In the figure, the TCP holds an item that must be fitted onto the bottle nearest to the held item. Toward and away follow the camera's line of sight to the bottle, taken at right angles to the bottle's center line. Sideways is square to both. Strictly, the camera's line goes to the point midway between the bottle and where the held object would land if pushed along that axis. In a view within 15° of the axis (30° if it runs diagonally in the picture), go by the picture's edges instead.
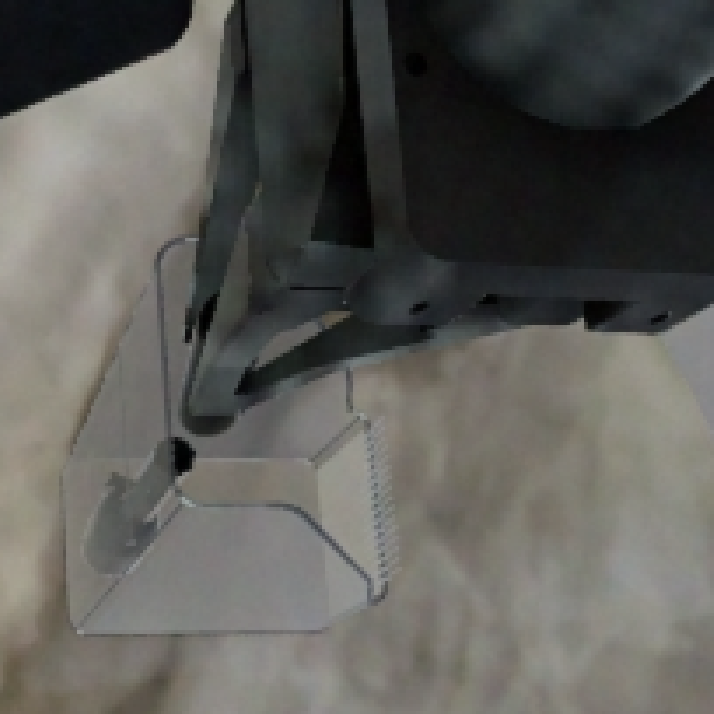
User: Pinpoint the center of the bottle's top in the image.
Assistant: (174, 456)

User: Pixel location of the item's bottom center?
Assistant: (210, 407)

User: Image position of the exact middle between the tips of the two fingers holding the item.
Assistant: (206, 376)

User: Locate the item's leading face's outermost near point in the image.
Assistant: (192, 434)

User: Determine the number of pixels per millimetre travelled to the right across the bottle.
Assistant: 2.7

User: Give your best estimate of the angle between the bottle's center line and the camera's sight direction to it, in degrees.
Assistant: 37°

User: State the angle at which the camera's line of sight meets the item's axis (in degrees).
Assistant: 29°

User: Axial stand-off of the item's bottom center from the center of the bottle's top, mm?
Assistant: 25 mm

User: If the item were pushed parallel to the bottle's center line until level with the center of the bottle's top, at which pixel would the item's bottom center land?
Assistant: (179, 449)

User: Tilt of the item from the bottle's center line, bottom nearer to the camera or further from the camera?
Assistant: Further

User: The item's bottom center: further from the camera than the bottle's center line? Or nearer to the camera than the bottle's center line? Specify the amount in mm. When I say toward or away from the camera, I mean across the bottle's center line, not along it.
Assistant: Further, 3 mm
